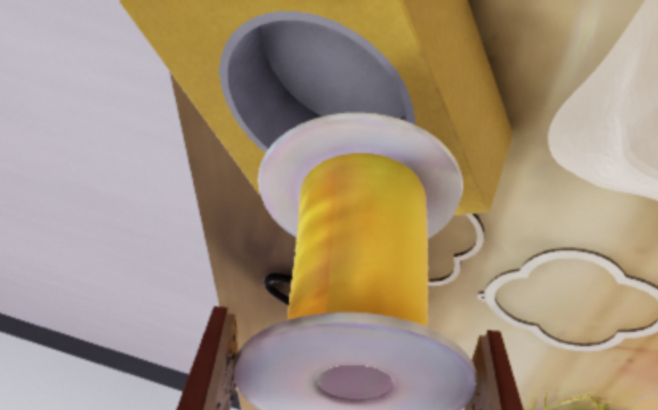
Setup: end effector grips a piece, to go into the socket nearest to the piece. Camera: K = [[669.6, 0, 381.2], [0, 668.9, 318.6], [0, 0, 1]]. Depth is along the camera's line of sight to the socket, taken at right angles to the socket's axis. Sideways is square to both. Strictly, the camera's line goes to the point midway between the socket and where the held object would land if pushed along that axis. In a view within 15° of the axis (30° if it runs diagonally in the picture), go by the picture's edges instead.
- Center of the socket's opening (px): [315, 107]
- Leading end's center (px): [360, 189]
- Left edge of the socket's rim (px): [228, 59]
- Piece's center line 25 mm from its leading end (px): [356, 255]
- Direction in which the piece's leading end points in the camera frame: [0.03, -0.85, 0.52]
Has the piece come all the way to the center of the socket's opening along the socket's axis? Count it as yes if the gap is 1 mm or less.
No
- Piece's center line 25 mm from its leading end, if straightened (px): [332, 251]
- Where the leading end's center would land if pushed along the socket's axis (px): [400, 100]
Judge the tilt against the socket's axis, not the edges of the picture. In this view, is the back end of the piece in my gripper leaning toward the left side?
No
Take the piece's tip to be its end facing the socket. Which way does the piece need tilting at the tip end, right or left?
Right
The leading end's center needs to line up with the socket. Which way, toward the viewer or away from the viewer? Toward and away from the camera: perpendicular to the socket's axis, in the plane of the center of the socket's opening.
Away
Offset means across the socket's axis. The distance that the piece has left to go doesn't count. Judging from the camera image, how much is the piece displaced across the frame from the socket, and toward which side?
24.5 mm toward the right
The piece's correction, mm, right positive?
-24.5 mm
